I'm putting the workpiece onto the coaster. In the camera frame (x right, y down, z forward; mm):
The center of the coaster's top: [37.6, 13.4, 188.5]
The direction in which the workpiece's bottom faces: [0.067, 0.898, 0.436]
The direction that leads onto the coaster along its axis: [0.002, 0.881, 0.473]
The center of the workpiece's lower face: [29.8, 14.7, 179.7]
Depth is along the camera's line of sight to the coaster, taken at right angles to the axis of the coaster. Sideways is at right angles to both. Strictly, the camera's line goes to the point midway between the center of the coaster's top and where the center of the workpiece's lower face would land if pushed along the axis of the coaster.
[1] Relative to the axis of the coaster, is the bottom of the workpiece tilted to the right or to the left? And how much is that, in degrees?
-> right, 4°
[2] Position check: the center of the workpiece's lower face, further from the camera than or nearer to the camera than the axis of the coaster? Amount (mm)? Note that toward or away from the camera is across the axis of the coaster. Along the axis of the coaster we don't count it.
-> nearer, 9.8 mm
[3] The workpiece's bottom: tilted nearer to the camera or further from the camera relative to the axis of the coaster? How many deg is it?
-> nearer, 2°
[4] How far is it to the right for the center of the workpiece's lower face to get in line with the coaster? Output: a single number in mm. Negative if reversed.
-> 5.8
